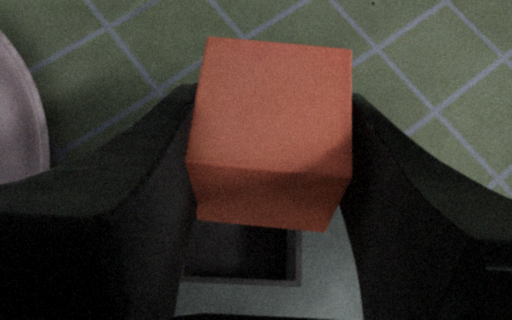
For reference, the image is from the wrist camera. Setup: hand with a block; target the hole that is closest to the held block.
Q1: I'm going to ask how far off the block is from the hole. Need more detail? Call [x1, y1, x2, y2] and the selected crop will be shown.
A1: [100, 30, 390, 320]
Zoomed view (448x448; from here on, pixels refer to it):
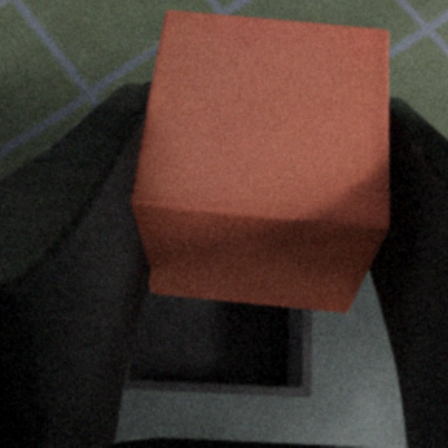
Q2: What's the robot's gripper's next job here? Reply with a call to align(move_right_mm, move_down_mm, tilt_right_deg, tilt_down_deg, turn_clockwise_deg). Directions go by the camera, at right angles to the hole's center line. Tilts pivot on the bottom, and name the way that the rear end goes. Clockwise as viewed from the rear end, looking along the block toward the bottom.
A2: align(-6.8, 11.5, 3, 9, -4)
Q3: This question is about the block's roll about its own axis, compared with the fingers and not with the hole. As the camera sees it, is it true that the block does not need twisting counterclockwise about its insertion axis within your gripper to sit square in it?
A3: No
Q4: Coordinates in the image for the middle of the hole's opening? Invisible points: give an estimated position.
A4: (216, 293)
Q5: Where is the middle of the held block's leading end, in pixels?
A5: (257, 217)
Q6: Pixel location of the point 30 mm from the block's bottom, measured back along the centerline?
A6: (266, 127)
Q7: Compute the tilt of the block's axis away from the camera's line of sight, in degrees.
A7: 26.8 degrees
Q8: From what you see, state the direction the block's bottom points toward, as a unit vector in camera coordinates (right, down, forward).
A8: [-0.03, 0.47, 0.88]
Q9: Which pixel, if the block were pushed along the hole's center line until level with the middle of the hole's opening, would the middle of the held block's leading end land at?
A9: (249, 240)
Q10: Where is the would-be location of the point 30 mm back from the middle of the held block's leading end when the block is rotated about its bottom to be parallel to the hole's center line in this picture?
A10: (278, 156)
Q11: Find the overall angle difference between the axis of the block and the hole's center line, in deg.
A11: 9.8 degrees
